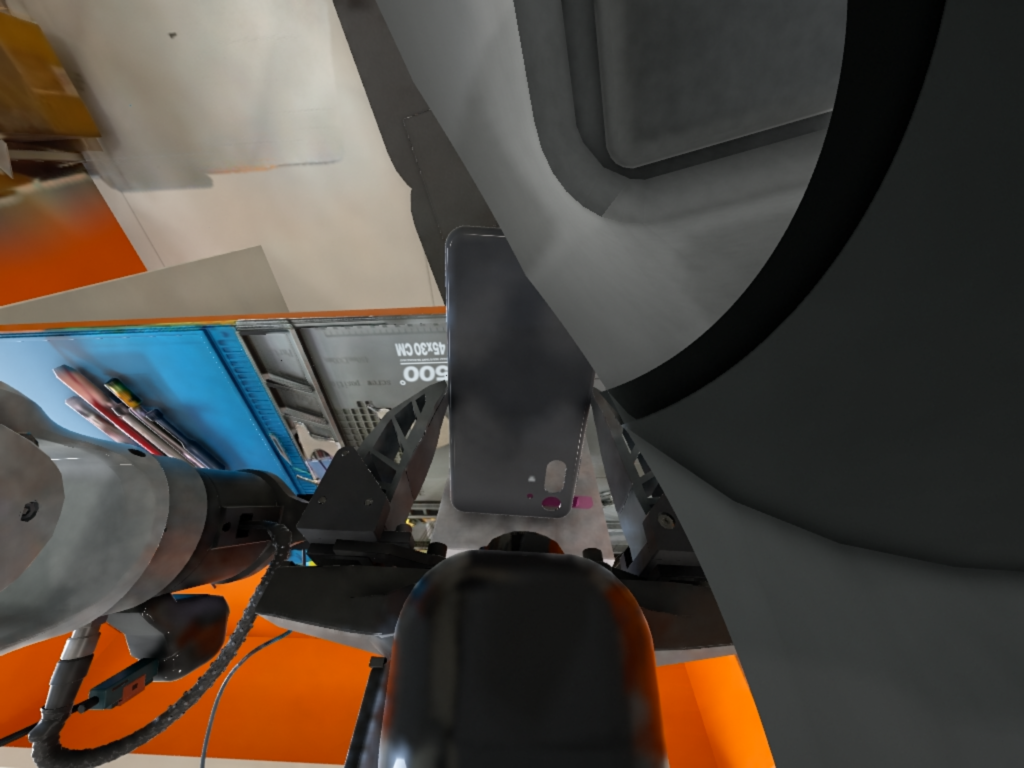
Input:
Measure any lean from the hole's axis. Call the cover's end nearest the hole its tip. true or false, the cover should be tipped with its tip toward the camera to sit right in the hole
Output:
false
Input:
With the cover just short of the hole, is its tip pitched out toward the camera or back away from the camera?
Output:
Out toward the camera
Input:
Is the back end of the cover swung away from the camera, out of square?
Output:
Yes
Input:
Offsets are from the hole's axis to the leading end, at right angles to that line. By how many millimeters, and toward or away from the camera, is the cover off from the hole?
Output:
14.5 mm toward the camera.
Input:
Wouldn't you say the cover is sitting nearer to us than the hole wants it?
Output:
Yes
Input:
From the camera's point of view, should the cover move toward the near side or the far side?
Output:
Toward the far side.
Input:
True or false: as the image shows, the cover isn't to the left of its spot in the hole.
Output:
False
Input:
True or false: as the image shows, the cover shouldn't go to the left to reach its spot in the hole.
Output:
True
